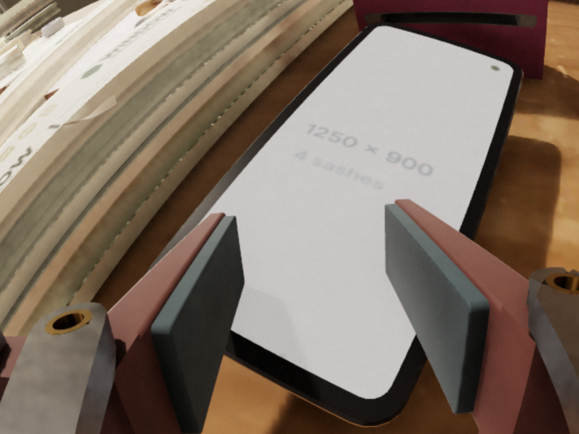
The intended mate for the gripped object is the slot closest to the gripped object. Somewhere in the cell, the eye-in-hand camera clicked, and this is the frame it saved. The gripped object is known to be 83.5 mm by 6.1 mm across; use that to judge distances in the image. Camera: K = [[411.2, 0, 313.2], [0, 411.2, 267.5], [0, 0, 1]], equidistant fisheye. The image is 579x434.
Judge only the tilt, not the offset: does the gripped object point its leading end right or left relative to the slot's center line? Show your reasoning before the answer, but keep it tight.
Leading end at (448, 42)
50 mm back along its center line: (419, 87)
If it were straight, that would be at (444, 91)
The difference has a component of 25.7 px left
At about 2.33 px/mm, that's 25.7 / 2.33 = 11.0 mm
Its tail end leans asin(11.0 / 50) = 13° that way, so its leading end points right
Final answer: Right
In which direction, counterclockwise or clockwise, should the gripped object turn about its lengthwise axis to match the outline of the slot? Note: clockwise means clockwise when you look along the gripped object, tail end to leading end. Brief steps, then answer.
Across its leading end, its midline runs from (385, 25) to (512, 65)
Matched to the slot, that would run from (386, 37) to (514, 52)
So it's rolled about 13° clockwise
Final answer: Counterclockwise
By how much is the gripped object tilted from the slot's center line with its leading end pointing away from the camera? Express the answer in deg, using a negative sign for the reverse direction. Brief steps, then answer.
Leading end at (448, 42)
50 mm back along its center line: (419, 87)
If it were straight, that would be at (444, 91)
The difference has a component of 1.1 px farther from the camera
At about 1.93 px/mm, that's 1.1 / 1.93 = 0.6 mm
Its tail end leans asin(0.6 / 50) = 1° that way, so its leading end points closer to the camera
Final answer: -1
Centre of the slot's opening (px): (450, 17)
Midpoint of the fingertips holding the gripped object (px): (312, 243)
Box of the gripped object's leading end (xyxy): [385, 21, 512, 67]
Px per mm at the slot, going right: 1.7
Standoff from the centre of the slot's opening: 37.7 mm
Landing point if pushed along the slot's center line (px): (449, 17)
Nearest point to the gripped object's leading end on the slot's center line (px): (448, 42)
